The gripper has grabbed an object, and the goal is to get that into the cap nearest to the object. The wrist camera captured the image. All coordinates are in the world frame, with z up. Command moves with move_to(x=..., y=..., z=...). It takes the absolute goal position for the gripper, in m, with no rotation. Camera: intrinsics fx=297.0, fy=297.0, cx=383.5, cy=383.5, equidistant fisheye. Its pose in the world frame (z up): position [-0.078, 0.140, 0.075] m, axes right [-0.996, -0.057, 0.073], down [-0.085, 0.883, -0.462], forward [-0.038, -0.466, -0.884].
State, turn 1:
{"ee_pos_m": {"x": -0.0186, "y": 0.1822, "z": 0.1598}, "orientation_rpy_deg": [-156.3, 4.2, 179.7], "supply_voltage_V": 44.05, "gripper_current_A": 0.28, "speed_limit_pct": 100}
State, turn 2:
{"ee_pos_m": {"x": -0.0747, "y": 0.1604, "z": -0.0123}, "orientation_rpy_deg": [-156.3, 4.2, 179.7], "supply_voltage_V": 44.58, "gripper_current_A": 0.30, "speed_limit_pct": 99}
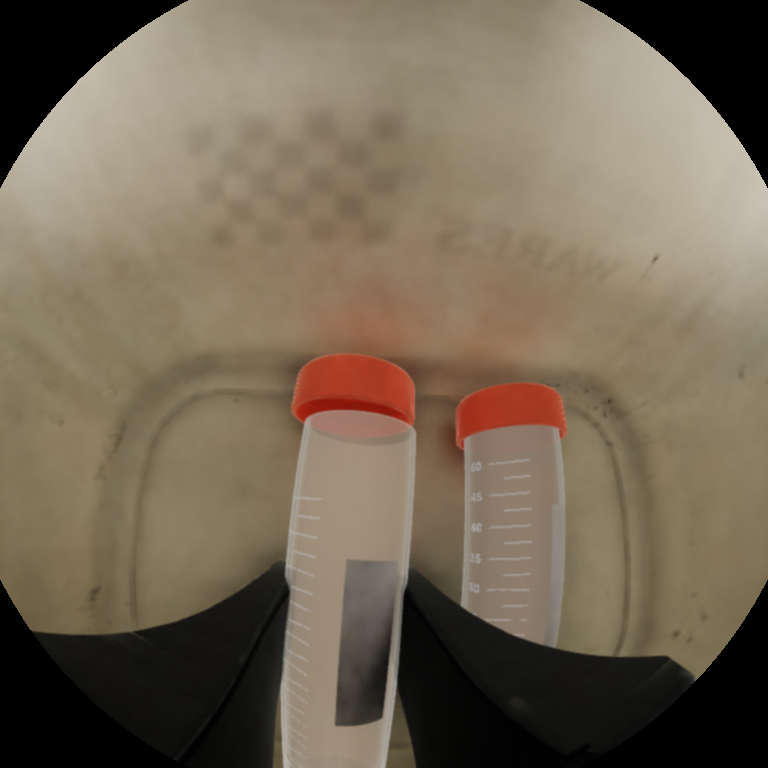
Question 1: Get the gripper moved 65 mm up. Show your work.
Now at {"x": -0.0747, "y": 0.1604, "z": -0.0123}
Move by {"x": 0.0000, "y": 0.0000, "z": 0.0650}
x: -0.0747 + 0.0000 = -0.0747
y: 0.1604 + 0.0000 = 0.1604
z: -0.0123 + 0.0650 = 0.0527
So: move_to(x=-0.0747, y=0.1604, z=0.0527)

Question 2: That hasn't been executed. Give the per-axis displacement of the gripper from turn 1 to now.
{"x": -0.0561, "y": -0.0218, "z": -0.1721}

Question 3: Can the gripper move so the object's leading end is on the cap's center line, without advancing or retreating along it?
move_to(x=-0.0721, y=0.1603, z=-0.0155)
